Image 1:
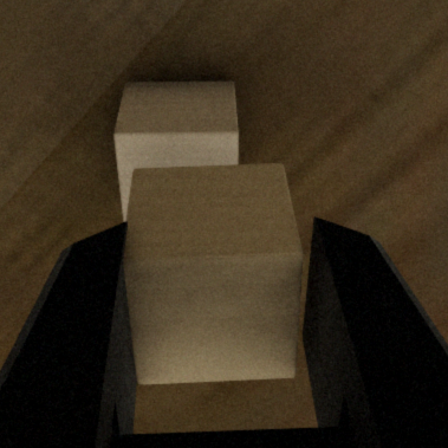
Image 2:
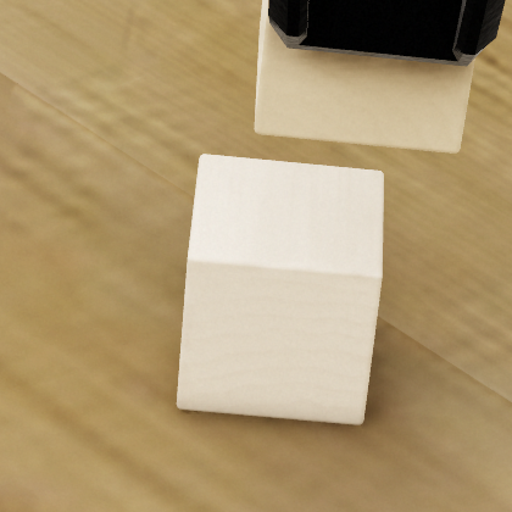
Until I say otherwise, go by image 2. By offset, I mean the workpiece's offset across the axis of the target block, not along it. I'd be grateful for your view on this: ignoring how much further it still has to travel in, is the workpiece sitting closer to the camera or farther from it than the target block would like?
closer

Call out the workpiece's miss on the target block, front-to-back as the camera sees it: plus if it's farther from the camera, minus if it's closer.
-7.2 mm

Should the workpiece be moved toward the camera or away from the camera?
away from the camera

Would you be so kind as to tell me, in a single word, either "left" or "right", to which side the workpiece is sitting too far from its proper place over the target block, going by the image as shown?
right
